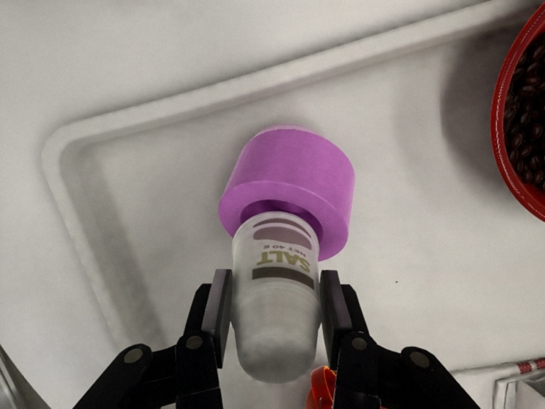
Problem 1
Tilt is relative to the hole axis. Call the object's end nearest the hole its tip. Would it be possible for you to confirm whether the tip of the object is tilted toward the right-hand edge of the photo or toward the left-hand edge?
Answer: It is tilted toward the left-hand edge.

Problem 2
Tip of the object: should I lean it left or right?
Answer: Right.

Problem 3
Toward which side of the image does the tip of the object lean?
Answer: Left

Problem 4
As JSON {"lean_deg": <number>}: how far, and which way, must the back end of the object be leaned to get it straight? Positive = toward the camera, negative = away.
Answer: {"lean_deg": -25}

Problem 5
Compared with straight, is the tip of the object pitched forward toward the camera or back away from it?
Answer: The tip is pitched back away from the camera.

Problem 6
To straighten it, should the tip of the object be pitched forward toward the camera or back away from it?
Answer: The tip should be pitched forward toward the camera.
